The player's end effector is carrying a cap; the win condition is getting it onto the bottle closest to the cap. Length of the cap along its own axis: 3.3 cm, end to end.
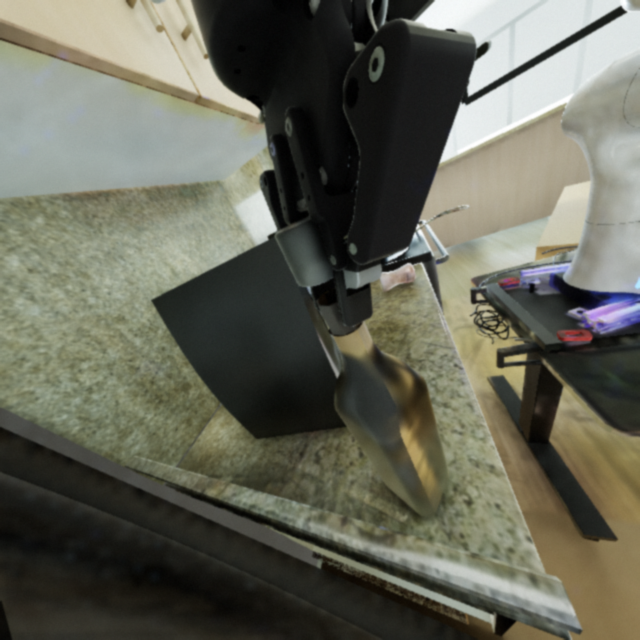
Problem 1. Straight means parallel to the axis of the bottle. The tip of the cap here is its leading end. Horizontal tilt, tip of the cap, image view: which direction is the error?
Left

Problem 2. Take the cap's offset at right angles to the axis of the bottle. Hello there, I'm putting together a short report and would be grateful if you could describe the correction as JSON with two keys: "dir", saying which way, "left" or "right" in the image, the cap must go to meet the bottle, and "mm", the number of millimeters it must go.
{"dir": "right", "mm": 1.5}

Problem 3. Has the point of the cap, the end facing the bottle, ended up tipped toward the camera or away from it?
Away from it

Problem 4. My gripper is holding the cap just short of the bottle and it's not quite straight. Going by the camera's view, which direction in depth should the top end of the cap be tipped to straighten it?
Away from the camera

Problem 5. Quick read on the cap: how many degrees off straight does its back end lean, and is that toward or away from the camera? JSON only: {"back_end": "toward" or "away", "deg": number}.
{"back_end": "toward", "deg": 3}
